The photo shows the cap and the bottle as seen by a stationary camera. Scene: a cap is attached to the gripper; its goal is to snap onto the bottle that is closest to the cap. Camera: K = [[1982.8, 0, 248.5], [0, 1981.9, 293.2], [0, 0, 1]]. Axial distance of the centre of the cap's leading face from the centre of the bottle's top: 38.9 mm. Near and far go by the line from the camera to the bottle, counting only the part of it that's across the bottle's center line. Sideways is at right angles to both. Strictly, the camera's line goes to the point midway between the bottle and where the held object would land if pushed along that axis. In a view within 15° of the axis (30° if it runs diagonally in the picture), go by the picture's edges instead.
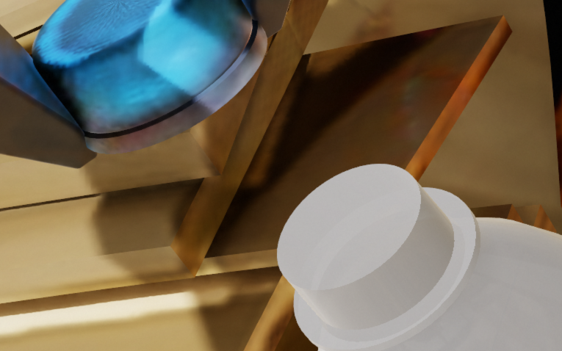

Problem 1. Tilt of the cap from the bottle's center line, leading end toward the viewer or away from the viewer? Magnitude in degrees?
toward, 9°

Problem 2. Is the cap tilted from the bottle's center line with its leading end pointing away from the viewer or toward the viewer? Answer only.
toward

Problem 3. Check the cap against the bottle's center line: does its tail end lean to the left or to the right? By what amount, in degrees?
right, 5°

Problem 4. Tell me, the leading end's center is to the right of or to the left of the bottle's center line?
left

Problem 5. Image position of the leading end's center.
(173, 86)

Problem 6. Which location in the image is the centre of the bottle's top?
(347, 225)

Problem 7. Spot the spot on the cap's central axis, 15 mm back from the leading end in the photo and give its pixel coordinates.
(123, 6)

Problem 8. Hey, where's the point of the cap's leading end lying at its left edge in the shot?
(83, 144)

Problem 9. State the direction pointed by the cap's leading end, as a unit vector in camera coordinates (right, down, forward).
[0.47, 0.73, 0.50]

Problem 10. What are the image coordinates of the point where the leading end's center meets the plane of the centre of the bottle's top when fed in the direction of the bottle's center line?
(298, 246)
